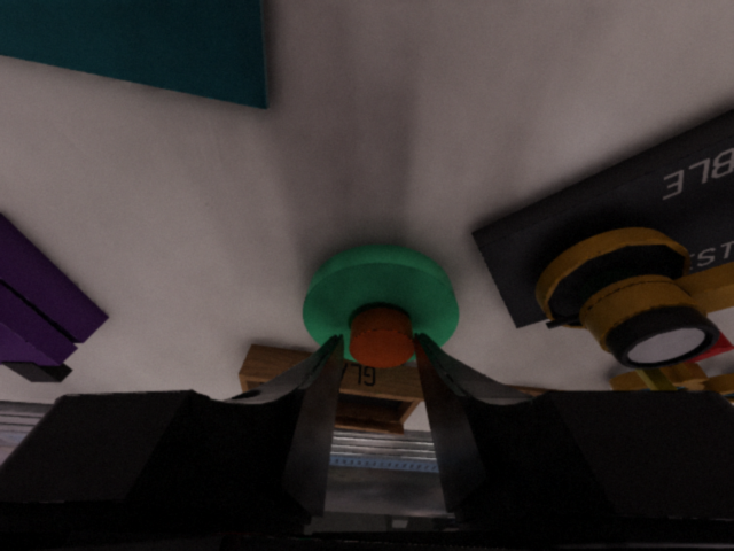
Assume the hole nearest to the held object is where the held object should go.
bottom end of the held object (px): (381, 328)
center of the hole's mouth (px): (379, 324)
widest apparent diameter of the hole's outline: 64 px
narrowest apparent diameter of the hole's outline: 41 px
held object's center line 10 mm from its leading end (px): (381, 342)
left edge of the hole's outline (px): (347, 323)
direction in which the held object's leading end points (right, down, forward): [0.02, -0.64, 0.77]
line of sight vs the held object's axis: 51 deg
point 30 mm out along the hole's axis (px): (379, 372)

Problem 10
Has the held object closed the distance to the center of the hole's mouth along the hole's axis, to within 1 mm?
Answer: yes
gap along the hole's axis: 1 mm
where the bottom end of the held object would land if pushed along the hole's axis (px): (381, 327)
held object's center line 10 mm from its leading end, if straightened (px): (381, 342)

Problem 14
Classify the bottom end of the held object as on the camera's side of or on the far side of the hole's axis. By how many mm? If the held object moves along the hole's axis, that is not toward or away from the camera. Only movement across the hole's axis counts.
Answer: 3 mm to the far side

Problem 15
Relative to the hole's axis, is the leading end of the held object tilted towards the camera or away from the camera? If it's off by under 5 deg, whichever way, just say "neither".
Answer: neither

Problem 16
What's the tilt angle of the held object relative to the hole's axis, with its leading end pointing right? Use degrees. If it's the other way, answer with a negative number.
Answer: -1
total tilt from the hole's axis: 1 deg
